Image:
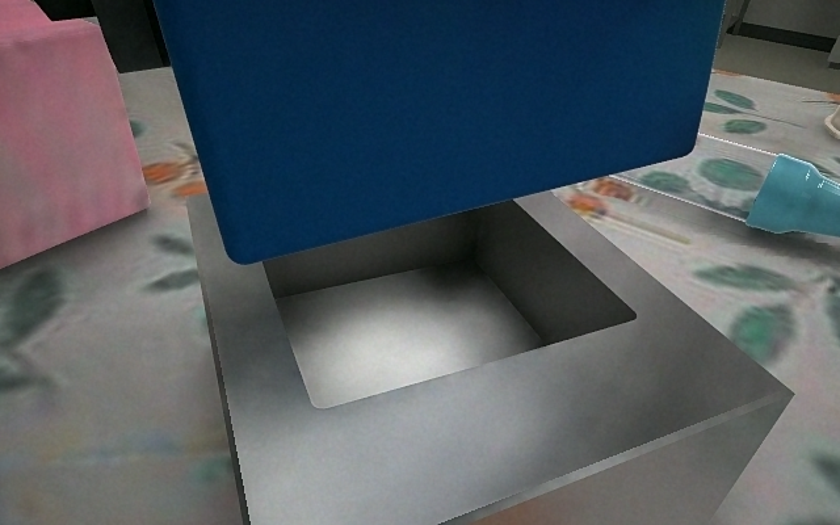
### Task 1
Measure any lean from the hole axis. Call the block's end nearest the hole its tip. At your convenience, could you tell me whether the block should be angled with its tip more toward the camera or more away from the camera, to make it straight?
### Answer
Away
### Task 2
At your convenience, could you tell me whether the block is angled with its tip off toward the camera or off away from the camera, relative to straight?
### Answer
Toward
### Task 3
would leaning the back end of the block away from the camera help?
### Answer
no
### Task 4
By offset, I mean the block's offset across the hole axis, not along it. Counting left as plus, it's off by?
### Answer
5.3 mm
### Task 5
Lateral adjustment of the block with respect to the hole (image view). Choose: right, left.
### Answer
Right
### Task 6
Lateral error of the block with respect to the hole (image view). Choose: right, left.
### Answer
Left
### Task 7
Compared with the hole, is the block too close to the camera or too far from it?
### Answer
Too close
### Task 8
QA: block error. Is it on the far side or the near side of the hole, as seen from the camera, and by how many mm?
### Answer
Near side, 11.3 mm
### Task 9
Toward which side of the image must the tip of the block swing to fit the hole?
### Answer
Left
